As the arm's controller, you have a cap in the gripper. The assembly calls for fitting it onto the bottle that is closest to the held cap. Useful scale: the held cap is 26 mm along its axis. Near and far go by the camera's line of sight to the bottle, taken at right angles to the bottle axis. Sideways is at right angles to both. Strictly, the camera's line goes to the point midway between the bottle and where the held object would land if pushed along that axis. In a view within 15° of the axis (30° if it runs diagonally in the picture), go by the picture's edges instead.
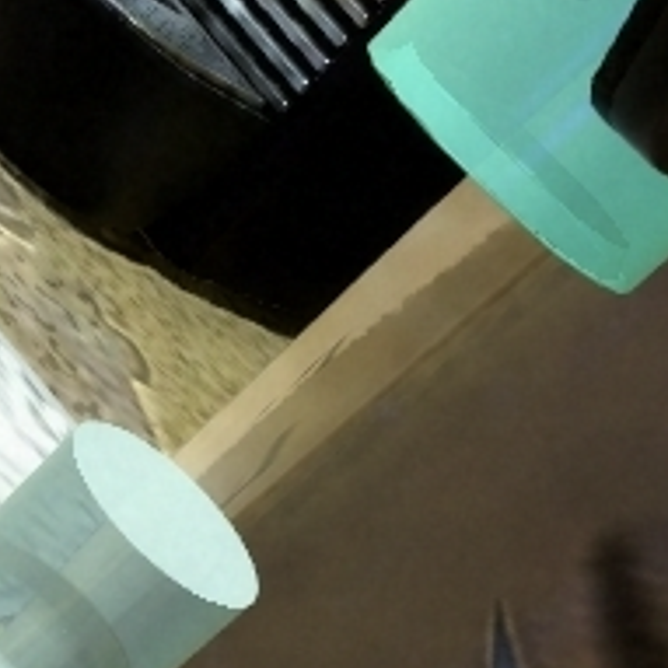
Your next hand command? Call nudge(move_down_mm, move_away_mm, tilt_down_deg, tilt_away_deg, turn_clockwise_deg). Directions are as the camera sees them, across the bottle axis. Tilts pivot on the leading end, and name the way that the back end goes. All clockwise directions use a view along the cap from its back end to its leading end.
nudge(1.2, -2.1, 0, 0, 0)
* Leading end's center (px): (494, 170)
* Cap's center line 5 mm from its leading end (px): (558, 107)
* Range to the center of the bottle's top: 12.4 cm
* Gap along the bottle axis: 30.4 mm
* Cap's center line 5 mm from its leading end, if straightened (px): (558, 107)
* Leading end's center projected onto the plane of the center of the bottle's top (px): (161, 493)
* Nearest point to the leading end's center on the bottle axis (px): (505, 185)
